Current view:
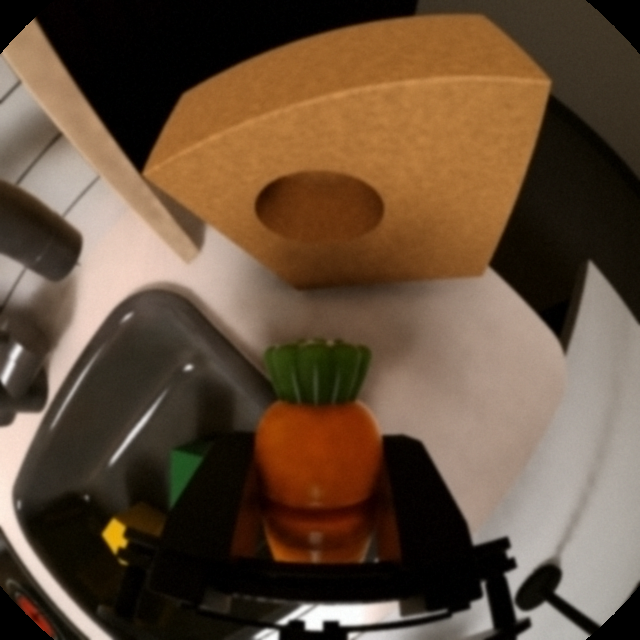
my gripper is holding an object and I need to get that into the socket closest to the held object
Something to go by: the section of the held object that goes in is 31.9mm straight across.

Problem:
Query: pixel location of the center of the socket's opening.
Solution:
(319, 213)
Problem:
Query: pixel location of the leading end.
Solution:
(317, 336)
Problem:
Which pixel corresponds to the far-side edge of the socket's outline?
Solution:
(318, 243)
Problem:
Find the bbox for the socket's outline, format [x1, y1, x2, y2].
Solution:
[254, 170, 384, 243]
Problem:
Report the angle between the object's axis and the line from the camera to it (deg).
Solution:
84°
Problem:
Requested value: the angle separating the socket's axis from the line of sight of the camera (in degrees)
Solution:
56°
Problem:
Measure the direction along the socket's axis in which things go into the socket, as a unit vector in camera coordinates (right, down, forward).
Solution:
[0.02, -0.97, 0.23]
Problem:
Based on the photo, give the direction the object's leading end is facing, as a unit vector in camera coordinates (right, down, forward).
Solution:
[-0.01, -0.99, 0.16]
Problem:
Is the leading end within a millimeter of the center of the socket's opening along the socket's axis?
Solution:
No
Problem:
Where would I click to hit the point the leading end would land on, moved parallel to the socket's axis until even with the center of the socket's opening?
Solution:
(320, 250)
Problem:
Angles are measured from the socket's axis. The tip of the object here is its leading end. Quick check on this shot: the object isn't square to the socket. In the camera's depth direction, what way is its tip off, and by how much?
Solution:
Toward the camera, 4°
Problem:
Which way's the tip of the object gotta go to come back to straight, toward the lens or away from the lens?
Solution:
Away
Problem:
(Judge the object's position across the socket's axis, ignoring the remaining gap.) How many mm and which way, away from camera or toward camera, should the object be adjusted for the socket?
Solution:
21.0 mm toward the camera.
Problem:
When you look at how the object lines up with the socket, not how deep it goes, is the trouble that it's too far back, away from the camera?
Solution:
Yes
